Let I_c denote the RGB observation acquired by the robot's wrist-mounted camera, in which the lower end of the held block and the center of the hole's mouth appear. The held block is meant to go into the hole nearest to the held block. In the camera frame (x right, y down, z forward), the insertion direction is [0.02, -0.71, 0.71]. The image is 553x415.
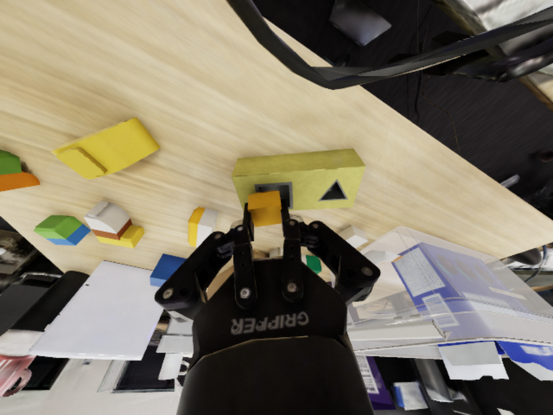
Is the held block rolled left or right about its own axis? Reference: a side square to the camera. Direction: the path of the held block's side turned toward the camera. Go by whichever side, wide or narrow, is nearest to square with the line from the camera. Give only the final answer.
left
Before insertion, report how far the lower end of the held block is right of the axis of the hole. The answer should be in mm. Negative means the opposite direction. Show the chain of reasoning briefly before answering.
Leading end at x=265, y=199, hole at x=274, y=197
Gap along the axis ≈ 2.9 mm
Pushed straight in, it lands at x=266, y=197
Its miss has a component of 8.9 px left
Scale that way ≈ 0.89 px/mm
Offset = 8.9 / 0.89 = 10.0 mm
Answer: -10.0
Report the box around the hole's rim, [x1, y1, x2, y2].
[258, 184, 290, 208]
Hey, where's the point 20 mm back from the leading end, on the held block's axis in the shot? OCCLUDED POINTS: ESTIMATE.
x=266, y=214
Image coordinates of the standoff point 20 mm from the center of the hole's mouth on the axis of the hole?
x=274, y=210
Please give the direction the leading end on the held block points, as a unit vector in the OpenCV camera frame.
[-0.09, -0.78, 0.62]
